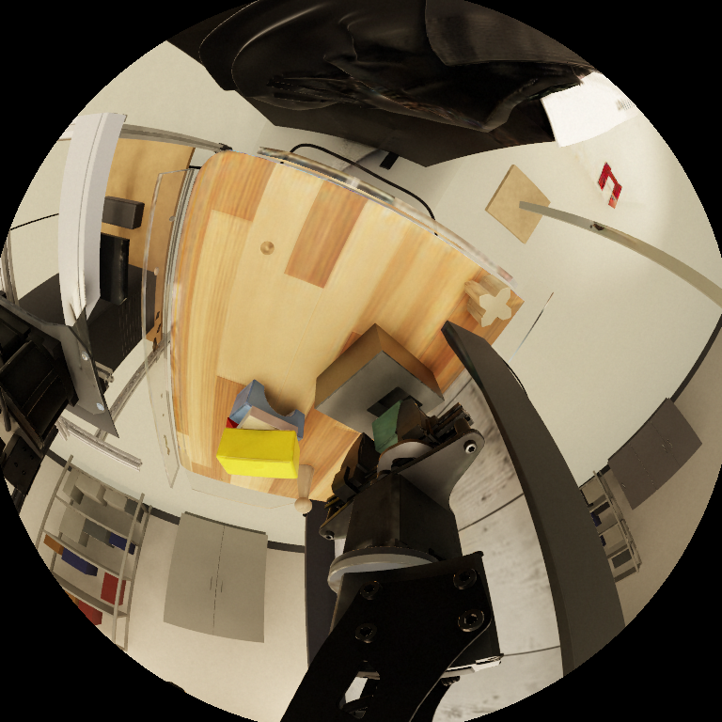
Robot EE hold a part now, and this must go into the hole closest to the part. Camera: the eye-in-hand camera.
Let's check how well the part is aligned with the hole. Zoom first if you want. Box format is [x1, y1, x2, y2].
[350, 350, 470, 470]
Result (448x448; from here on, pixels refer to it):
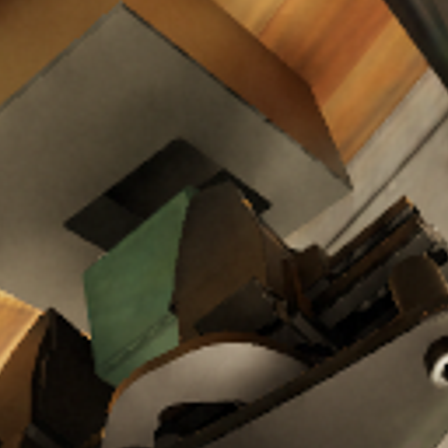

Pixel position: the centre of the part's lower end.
[180, 265]

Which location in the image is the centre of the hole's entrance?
[169, 215]

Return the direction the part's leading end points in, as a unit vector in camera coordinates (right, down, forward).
[-0.06, -0.43, 0.90]

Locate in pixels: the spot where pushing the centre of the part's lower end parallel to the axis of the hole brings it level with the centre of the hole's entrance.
[175, 241]

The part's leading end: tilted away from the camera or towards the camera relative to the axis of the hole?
away

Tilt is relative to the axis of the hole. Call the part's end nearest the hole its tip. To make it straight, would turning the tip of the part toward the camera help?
Yes

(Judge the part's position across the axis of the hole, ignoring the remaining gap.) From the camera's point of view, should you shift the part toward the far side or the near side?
The near side

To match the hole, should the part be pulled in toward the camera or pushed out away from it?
Pulled in

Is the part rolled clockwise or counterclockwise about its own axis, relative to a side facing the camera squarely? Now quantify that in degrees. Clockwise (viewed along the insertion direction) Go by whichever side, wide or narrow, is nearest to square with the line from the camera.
29 degrees counterclockwise
